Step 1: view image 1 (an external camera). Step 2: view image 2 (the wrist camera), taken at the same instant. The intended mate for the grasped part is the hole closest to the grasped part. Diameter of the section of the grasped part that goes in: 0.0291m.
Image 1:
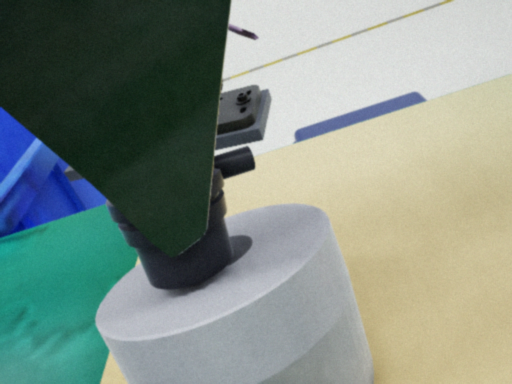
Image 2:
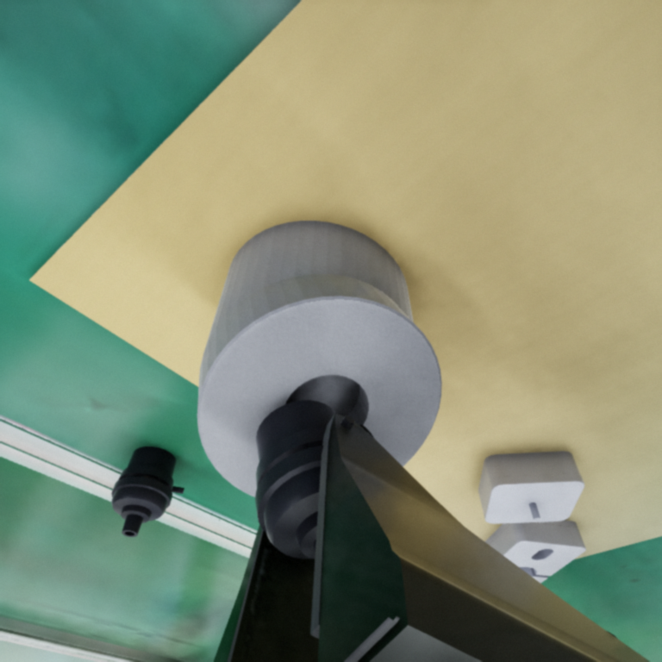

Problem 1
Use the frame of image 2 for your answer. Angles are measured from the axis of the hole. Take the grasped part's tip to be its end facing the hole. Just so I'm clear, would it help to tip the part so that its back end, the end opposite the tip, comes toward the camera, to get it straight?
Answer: Yes
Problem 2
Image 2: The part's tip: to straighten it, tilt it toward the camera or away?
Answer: Away, by 8°.
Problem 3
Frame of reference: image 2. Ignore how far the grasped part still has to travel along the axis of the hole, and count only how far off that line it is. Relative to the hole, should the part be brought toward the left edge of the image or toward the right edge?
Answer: It should be brought toward the right edge.
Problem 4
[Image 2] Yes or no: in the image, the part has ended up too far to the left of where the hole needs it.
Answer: Yes
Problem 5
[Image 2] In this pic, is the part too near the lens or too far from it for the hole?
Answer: Too far
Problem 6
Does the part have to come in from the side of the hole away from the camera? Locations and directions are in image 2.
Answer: Yes
